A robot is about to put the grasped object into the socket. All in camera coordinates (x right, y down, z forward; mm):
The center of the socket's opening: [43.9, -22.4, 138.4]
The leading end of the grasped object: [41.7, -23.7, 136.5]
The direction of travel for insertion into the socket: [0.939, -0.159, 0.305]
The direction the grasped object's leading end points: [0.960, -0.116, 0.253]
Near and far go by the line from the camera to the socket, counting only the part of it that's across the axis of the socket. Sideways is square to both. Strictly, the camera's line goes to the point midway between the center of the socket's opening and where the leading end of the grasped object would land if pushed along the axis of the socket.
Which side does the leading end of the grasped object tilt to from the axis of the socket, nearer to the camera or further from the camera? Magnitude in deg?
3° nearer
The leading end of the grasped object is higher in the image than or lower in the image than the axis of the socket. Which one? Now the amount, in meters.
0.0018 m higher
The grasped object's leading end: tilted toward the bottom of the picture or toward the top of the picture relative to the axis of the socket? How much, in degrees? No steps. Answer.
2° down
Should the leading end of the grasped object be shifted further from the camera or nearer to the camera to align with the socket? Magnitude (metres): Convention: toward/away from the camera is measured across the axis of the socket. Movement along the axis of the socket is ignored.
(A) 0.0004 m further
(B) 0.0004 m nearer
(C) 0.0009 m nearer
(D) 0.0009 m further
D
